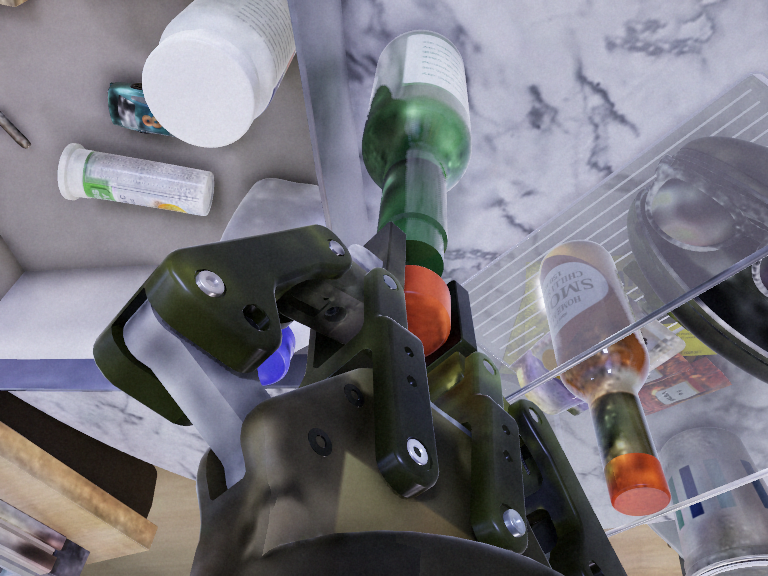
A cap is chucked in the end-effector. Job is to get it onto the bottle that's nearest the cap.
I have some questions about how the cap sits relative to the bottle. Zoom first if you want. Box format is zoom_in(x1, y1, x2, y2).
zoom_in(350, 230, 480, 360)
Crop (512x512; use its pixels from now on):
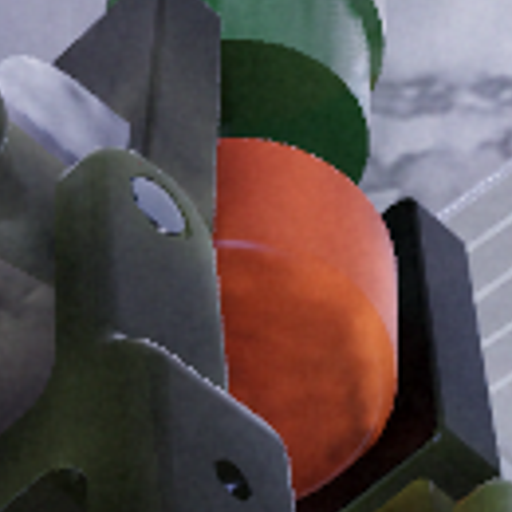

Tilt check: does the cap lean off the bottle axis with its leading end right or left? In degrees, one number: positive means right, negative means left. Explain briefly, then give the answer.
Leading end at [236, 272]
10 mm back along its center line: [229, 344]
If it were straight, that would be at [232, 358]
The difference has a component of 3.6 px left
At about 12.89 px/mm, that's 3.6 / 12.89 = 0.3 mm
Its back end leans asin(0.3 / 10) = 2° that way, so its leading end points right
Final answer: 2

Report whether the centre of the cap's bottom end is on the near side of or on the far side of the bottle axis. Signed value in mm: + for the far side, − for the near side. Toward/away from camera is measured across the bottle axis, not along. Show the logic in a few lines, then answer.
Leading end at [236, 272], bottle at [237, 145]
Gap along the axis ≈ 16.3 mm
Pushed straight on, it lands at [241, 146]
Its miss has a component of 1.0 px to the far side
Scale that way ≈ 9.04 px/mm
Offset = 1.0 / 9.04 = 0.1 mm
Final answer: 0.1

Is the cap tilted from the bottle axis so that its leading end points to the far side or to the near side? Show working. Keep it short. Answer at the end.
Leading end at [236, 272]
10 mm back along its center line: [229, 344]
If it were straight, that would be at [232, 358]
The difference has a component of 12.7 px to the near side
At about 9.3 px/mm, that's 12.7 / 9.3 = 1.4 mm
Its back end leans asin(1.4 / 10) = 8° that way, so its leading end points to the far side
Final answer: far side
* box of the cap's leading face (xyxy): [77, 135, 396, 400]
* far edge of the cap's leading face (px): [229, 400]
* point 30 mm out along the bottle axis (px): [225, 390]
